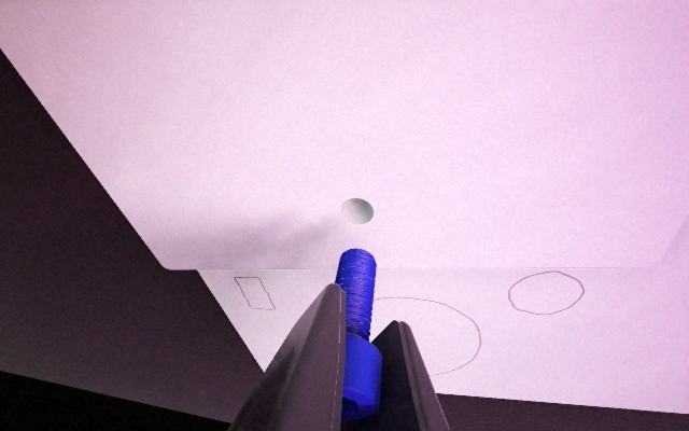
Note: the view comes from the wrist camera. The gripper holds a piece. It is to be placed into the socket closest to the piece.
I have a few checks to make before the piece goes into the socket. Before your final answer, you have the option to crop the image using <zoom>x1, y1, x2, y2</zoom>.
<zoom>230, 130, 490, 390</zoom>
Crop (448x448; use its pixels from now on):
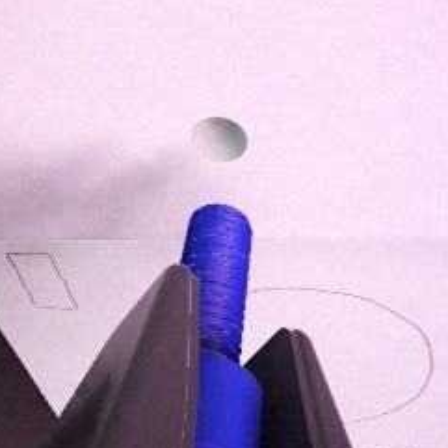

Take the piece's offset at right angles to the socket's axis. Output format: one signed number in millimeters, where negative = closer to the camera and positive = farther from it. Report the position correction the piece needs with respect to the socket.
3

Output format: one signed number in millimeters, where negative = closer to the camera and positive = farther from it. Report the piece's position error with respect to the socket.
-3

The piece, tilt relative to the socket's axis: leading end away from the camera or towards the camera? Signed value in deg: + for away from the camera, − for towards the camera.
-1

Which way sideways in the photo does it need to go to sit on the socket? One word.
left

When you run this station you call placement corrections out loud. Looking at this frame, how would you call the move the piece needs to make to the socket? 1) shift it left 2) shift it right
1
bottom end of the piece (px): (220, 226)
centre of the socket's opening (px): (218, 141)
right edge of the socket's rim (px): (246, 146)
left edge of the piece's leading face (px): (188, 220)
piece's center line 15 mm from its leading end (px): (203, 335)
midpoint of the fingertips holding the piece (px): (212, 338)
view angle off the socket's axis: 38 deg
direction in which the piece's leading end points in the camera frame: [0.15, -0.63, 0.77]
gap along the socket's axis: 2.1 cm
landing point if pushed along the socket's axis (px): (236, 128)
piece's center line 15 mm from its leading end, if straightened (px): (202, 334)
